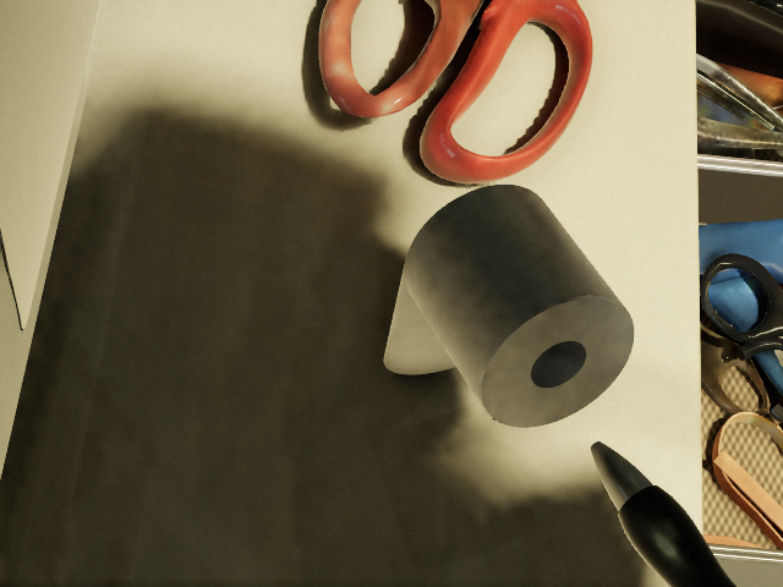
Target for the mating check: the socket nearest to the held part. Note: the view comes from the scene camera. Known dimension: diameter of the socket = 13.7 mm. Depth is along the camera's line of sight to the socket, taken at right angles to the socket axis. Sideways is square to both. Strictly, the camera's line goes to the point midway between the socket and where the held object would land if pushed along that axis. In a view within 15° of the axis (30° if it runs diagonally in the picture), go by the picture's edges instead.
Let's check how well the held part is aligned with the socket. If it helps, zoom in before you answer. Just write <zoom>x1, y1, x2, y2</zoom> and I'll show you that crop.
<zoom>473, 277, 783, 587</zoom>
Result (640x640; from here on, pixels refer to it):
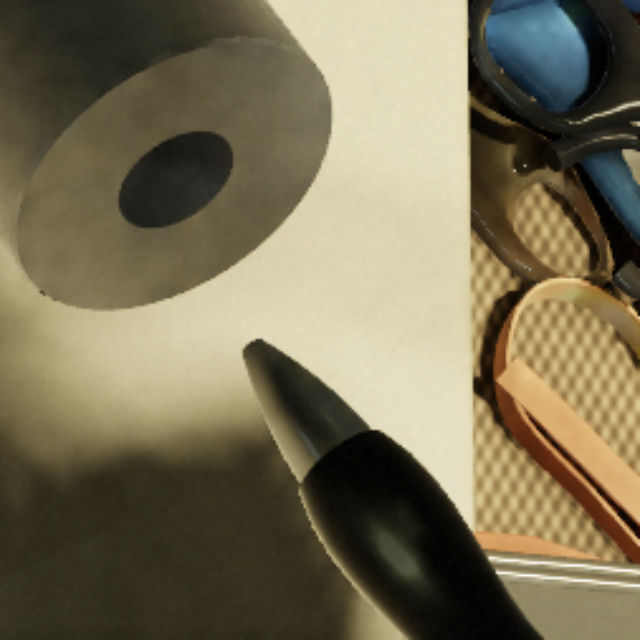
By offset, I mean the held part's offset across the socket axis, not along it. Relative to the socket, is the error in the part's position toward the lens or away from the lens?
Away from the lens
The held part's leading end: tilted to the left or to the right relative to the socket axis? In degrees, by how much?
2.5 deg left
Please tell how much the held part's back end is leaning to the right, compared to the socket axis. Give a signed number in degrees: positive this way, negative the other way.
2.5
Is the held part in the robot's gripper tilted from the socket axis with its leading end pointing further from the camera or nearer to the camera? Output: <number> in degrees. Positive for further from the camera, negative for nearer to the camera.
-11.0
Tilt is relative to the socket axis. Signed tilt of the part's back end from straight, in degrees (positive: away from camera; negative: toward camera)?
+11.0°
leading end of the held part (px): (250, 344)
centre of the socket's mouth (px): (176, 180)
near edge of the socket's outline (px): (153, 147)
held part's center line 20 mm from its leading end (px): (361, 490)
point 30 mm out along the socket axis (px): (312, 375)
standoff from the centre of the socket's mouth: 0.0191 m
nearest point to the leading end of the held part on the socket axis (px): (261, 301)
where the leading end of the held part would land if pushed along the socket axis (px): (166, 222)
